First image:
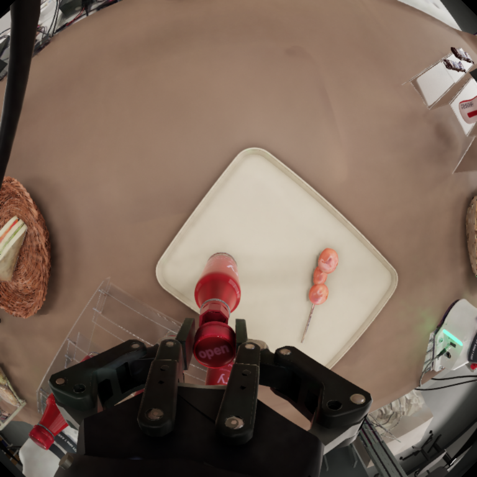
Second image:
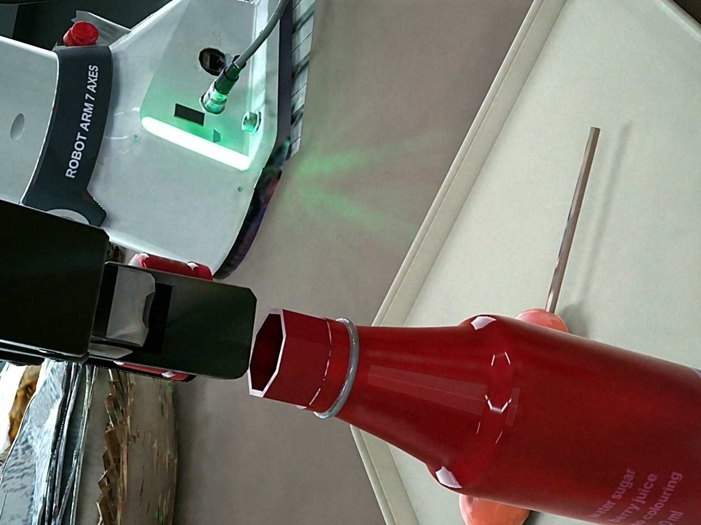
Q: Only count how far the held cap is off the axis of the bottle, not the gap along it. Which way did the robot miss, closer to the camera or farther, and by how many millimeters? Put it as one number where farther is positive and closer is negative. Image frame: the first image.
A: +2.9 mm
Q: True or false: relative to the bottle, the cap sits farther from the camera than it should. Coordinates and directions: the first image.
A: True
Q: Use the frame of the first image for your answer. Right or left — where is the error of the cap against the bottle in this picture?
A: Right
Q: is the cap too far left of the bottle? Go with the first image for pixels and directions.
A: no
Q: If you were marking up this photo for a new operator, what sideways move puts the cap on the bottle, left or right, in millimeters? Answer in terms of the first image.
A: Left, 3.1 mm
